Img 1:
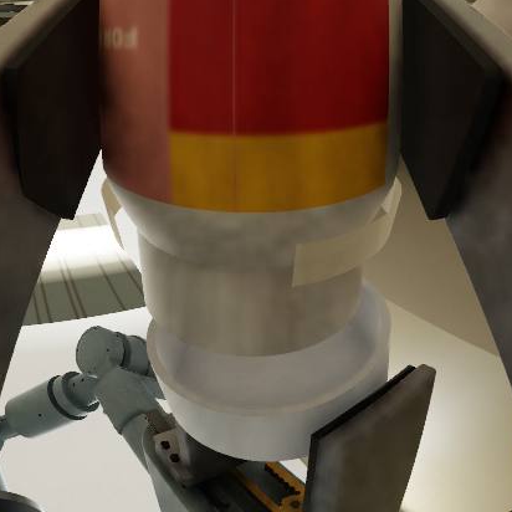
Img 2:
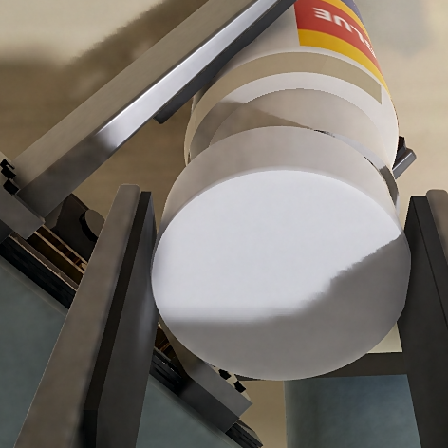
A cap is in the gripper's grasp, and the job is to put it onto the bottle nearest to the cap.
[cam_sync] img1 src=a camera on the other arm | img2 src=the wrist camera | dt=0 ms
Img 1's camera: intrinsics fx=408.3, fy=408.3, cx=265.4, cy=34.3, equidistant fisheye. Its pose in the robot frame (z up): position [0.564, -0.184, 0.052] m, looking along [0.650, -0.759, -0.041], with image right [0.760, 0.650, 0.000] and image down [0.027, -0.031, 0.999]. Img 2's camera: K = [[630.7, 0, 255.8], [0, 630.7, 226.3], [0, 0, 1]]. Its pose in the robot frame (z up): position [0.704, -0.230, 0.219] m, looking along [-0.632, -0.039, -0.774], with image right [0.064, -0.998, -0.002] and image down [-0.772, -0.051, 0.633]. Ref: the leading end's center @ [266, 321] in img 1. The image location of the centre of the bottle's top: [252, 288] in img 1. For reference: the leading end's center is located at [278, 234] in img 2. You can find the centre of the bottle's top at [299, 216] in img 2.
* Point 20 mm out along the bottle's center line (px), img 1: [253, 352]
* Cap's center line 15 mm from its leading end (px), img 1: [273, 364]
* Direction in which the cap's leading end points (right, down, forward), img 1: [-0.11, -0.99, -0.04]
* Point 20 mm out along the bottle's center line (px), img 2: [304, 275]
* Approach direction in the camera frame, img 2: [0.00, -0.63, 0.77]
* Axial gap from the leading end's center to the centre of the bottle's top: 6.6 mm
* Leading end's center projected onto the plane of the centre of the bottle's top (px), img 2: [277, 216]
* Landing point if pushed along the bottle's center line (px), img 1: [266, 298]
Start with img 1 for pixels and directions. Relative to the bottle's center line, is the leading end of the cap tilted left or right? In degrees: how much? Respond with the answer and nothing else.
Left, 7°
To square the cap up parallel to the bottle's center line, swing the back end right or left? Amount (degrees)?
Left, 7°
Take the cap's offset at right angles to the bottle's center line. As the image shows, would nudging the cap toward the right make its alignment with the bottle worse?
Yes
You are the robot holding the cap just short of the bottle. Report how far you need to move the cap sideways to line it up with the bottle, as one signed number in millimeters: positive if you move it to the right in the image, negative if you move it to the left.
-3.0 mm
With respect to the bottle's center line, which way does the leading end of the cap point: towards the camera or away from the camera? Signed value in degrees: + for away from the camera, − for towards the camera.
-5
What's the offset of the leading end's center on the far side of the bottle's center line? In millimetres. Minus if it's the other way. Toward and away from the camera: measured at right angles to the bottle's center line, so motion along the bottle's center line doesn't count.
-4.2
